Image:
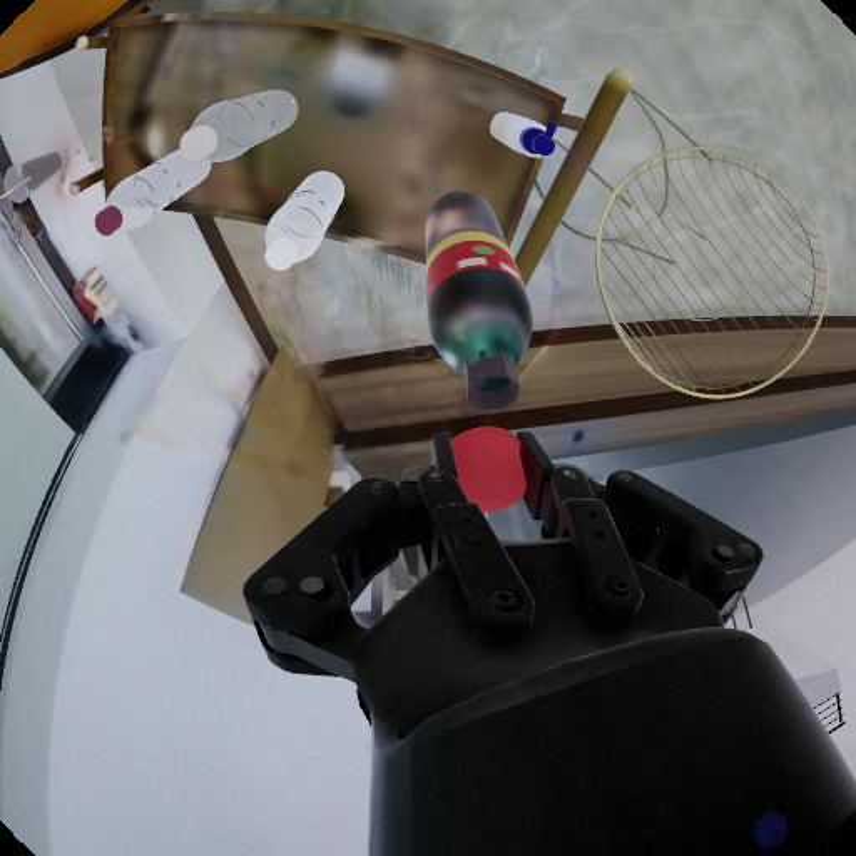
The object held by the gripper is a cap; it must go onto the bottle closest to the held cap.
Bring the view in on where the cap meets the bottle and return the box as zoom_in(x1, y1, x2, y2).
zoom_in(340, 380, 550, 590)
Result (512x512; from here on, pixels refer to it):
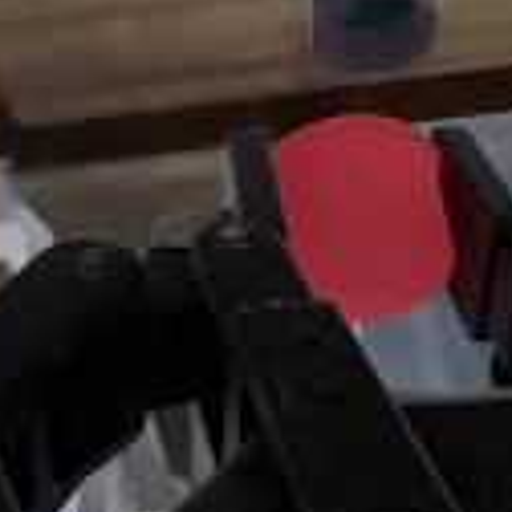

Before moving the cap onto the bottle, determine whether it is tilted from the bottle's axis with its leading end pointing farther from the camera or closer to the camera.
farther

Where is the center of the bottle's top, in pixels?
(373, 33)

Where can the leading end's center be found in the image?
(349, 179)

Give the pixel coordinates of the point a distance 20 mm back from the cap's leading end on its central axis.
(363, 274)

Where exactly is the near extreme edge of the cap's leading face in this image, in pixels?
(337, 115)

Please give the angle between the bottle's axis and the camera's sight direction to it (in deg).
47 degrees

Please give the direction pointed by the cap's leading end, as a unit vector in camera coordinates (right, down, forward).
[-0.03, -0.72, 0.69]

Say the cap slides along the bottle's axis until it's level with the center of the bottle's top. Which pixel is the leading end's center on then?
(330, 38)

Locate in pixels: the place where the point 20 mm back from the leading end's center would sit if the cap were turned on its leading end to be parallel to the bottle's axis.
(361, 279)
